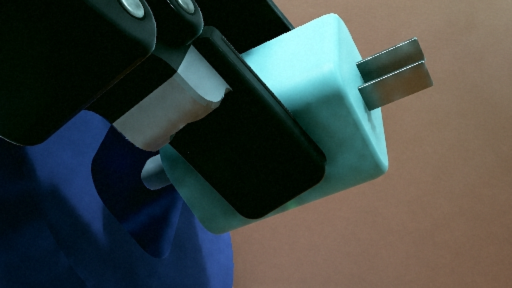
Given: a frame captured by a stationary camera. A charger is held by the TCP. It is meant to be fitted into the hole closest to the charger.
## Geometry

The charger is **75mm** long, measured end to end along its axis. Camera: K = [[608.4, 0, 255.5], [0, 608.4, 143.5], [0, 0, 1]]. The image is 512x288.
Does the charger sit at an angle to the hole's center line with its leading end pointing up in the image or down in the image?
up

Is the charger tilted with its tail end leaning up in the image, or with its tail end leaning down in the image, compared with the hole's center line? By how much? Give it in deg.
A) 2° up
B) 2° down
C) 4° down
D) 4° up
C

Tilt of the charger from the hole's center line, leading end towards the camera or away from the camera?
away
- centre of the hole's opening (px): [144, 176]
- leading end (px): [146, 176]
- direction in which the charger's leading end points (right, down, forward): [-0.87, 0.36, 0.33]
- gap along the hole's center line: 0.5 mm
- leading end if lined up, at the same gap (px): [146, 175]
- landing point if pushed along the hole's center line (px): [145, 177]
